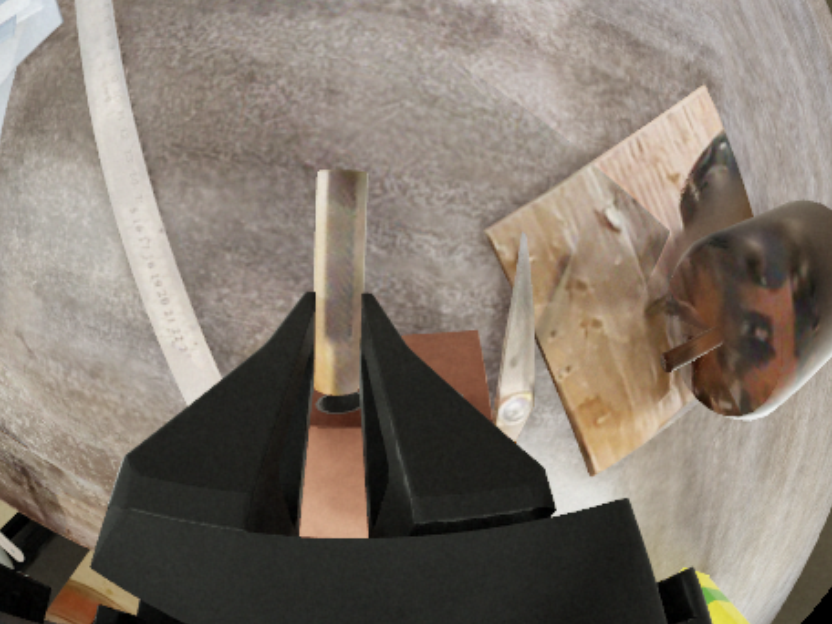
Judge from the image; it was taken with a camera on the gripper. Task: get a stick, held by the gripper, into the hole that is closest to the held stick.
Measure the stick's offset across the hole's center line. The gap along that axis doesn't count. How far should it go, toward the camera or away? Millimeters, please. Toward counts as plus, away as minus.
-8.0 mm
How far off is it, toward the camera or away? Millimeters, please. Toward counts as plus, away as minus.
+8.0 mm
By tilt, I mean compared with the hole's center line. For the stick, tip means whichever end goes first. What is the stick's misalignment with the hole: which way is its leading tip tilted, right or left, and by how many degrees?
Left, 8 degrees
